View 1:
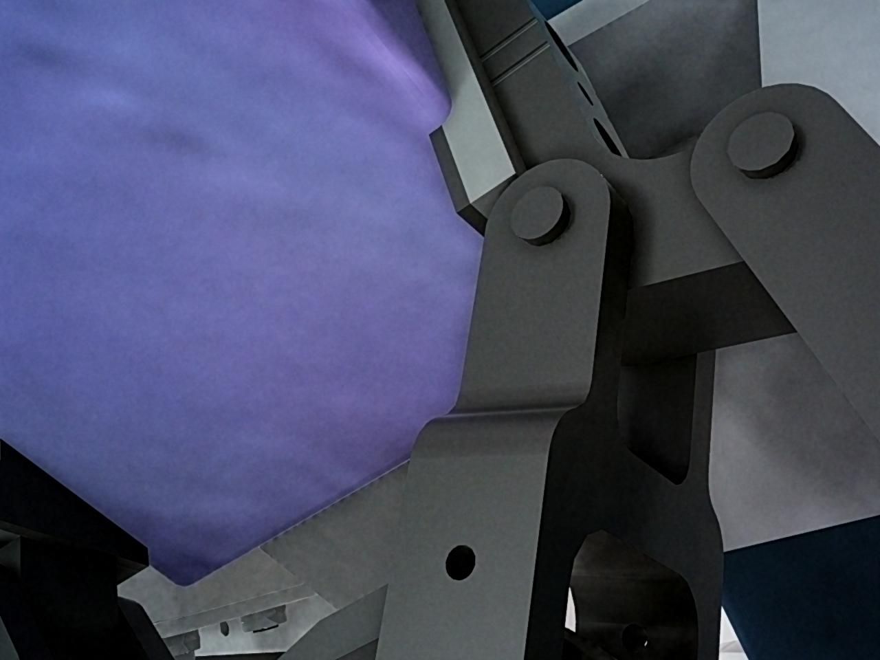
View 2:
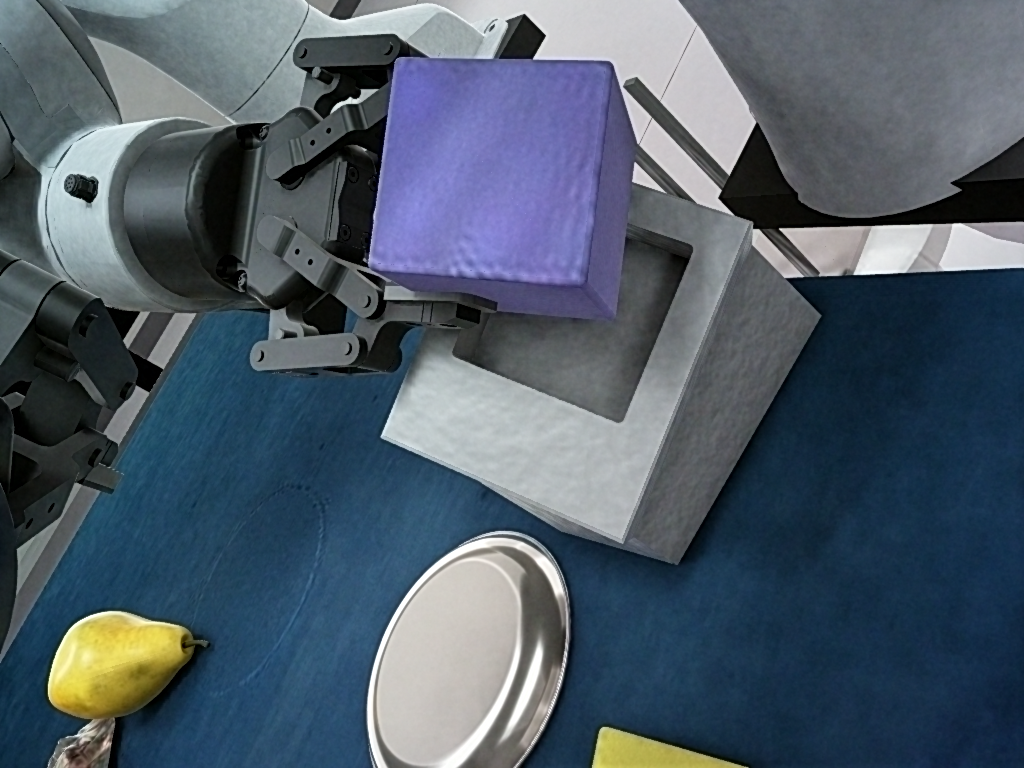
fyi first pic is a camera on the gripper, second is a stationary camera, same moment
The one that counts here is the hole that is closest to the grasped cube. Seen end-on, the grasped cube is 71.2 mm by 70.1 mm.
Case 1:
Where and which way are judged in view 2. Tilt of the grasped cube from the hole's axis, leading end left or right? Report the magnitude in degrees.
0°
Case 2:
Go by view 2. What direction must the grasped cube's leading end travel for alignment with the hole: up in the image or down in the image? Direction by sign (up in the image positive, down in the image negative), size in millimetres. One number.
-30.8
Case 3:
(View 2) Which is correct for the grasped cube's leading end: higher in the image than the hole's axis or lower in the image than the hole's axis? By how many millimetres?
higher, 30.8 mm
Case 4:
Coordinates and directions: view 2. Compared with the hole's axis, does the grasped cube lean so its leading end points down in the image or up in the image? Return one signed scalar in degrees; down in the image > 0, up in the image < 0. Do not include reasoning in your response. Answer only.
-1
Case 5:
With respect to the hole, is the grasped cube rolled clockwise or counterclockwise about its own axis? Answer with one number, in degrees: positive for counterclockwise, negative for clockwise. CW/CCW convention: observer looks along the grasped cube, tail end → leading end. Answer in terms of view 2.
15
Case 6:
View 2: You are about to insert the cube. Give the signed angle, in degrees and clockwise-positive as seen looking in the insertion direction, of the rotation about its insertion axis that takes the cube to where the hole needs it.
+15°
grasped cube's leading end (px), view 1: (390, 316)
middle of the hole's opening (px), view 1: (543, 165)
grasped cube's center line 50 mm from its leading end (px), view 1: (148, 59)
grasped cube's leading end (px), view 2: (535, 224)
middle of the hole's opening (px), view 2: (569, 302)
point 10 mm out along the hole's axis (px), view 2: (564, 297)
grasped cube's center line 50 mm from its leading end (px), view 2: (504, 187)
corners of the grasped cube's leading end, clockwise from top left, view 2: (458, 131), (637, 139), (616, 321), (437, 306)
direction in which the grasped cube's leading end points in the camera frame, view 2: [0.23, 0.08, 0.97]
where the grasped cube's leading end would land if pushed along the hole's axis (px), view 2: (536, 224)
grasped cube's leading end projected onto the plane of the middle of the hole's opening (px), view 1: (395, 321)
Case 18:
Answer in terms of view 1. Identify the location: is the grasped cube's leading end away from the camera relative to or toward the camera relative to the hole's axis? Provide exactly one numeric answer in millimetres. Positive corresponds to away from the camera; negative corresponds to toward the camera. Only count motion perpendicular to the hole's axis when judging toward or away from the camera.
-7.4
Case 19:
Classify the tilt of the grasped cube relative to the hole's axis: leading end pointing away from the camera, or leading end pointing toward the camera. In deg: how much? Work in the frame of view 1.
0°
